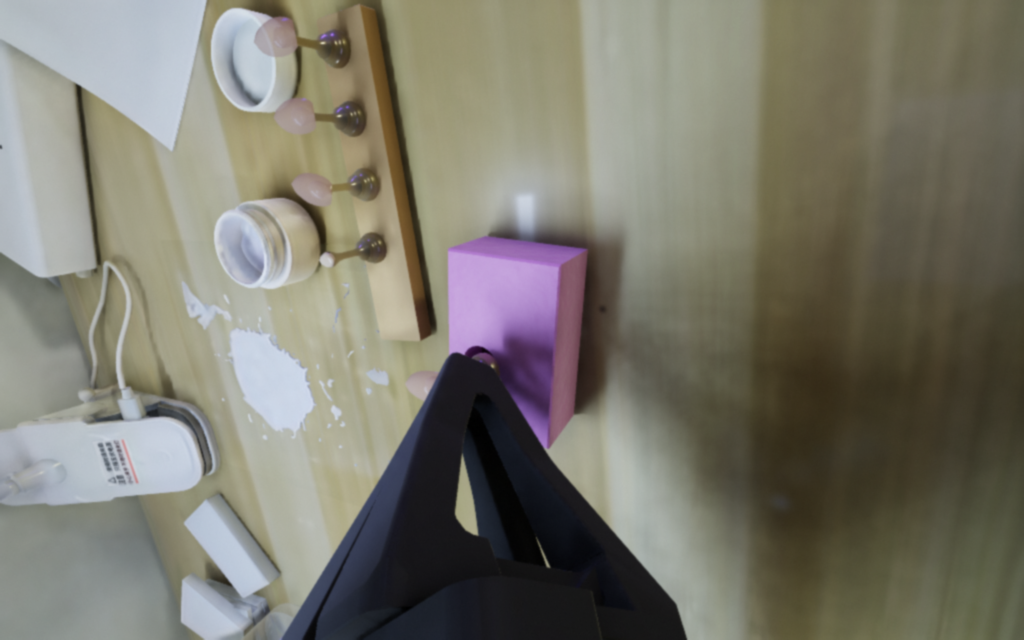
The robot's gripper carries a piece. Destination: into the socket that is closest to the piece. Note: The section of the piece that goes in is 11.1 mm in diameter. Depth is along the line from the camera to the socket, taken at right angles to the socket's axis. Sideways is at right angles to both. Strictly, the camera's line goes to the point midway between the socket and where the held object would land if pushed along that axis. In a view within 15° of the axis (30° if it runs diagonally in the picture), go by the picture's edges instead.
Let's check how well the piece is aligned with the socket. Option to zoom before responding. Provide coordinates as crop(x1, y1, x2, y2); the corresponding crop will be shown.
crop(390, 310, 530, 450)
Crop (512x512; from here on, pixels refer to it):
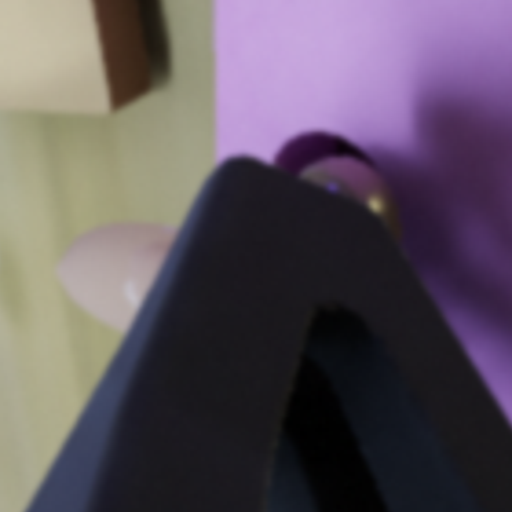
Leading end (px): (350, 221)
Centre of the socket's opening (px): (328, 196)
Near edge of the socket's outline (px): (373, 161)
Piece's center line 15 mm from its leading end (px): (230, 257)
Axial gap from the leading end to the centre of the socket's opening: 3 mm
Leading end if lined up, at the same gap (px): (312, 208)
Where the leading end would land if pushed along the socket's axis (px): (366, 209)
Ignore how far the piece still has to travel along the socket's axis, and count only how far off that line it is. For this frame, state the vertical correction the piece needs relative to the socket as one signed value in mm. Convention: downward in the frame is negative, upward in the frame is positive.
+3 mm
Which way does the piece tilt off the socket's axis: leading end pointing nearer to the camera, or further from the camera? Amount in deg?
0°
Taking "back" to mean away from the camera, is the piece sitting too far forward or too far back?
too far forward
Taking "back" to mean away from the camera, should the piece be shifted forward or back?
back
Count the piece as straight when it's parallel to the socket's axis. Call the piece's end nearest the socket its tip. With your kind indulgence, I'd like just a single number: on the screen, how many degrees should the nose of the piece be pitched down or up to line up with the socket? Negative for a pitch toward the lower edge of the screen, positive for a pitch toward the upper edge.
+14°
